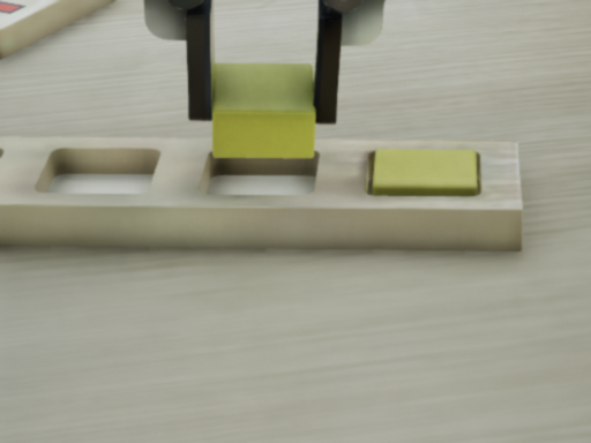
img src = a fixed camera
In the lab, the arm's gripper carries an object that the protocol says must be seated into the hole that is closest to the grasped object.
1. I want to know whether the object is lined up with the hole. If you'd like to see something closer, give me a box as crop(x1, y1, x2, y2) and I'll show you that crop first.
crop(170, 10, 390, 230)
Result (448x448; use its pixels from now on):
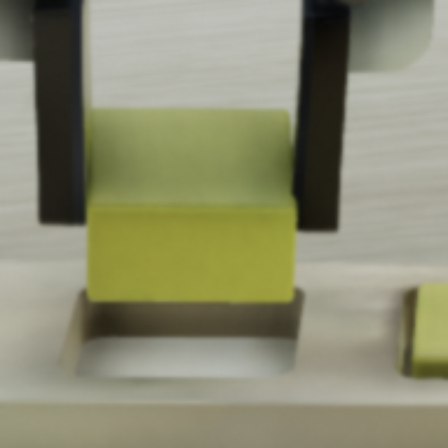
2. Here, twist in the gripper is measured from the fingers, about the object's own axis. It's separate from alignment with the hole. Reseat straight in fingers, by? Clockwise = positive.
+2°
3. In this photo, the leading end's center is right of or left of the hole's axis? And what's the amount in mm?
Right, 1.1 mm
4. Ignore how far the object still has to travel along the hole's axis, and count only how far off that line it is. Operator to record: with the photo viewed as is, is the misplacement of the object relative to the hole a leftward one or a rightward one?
Rightward
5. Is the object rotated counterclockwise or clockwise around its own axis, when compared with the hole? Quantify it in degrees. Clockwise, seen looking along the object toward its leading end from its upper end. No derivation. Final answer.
Counterclockwise, 6°
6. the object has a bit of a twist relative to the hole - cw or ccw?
ccw
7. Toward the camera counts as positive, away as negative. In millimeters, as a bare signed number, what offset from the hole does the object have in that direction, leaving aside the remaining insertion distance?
2.5
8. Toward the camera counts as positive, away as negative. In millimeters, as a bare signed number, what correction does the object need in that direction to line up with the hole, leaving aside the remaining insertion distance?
-2.5
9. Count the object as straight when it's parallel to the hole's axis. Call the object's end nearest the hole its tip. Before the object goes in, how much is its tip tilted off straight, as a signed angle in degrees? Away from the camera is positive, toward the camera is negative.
+9°
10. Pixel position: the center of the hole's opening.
[183, 328]
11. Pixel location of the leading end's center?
[188, 251]
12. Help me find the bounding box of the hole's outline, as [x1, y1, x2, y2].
[54, 282, 307, 377]
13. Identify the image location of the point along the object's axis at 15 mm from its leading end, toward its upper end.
[190, 164]
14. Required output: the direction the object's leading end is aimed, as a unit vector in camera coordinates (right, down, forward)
[-0.03, 0.83, 0.55]
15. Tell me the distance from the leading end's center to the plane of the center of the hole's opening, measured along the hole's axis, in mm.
13.7 mm
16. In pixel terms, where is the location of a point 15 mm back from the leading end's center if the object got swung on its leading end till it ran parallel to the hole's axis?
[185, 158]
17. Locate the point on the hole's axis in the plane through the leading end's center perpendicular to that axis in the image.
[181, 245]
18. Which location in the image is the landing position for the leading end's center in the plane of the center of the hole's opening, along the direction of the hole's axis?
[191, 335]
